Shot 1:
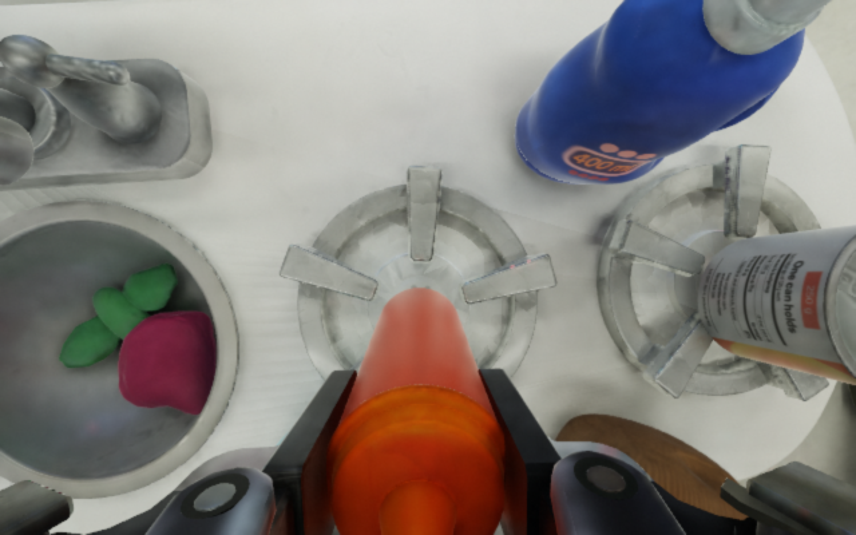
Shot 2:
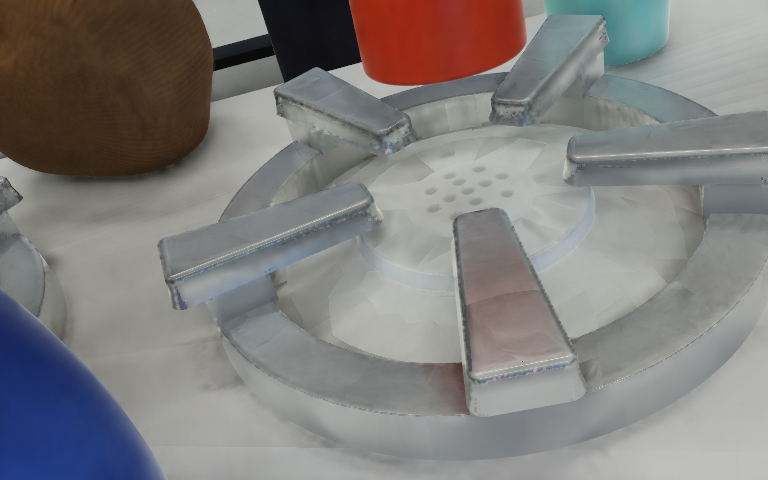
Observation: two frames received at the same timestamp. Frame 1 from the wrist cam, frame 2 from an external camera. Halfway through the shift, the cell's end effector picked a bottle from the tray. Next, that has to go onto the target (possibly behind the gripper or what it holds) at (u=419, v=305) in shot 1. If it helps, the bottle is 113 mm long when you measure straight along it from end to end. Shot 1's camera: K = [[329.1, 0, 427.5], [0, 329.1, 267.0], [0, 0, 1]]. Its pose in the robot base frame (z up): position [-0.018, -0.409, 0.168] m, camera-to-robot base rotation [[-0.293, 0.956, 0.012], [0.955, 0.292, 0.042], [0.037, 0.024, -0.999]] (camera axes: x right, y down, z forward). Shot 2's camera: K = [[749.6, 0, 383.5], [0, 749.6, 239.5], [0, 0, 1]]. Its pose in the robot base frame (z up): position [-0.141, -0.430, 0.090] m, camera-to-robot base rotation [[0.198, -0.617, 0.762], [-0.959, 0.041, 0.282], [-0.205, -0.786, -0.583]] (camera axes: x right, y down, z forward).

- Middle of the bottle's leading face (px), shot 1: [419, 326]
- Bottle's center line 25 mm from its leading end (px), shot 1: [419, 348]
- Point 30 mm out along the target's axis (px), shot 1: [419, 314]
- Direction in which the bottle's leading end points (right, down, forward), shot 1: [-0.02, -0.13, 0.99]
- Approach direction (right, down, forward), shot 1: [-0.04, -0.02, 1.00]
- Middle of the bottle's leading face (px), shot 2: [444, 57]
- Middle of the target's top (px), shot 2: [468, 189]
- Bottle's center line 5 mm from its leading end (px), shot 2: [441, 34]
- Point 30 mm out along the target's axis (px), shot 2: [448, 72]
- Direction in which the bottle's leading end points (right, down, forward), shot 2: [0.20, 0.85, 0.49]
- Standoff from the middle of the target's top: 3.1 cm
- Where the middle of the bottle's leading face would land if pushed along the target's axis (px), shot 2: [465, 178]
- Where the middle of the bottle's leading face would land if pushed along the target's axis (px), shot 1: [418, 314]

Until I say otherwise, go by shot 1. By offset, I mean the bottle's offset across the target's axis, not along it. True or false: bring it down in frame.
False

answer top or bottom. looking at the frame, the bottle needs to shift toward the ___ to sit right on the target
top

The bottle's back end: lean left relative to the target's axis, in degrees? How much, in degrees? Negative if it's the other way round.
1

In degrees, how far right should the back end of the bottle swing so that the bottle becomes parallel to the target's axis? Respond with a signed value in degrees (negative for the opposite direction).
1

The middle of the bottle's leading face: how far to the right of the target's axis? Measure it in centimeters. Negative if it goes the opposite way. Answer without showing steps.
0.0

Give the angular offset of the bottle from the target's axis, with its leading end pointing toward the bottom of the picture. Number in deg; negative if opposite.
-6

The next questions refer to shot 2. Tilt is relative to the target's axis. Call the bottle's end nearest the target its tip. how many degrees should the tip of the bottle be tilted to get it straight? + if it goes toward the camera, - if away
-6°
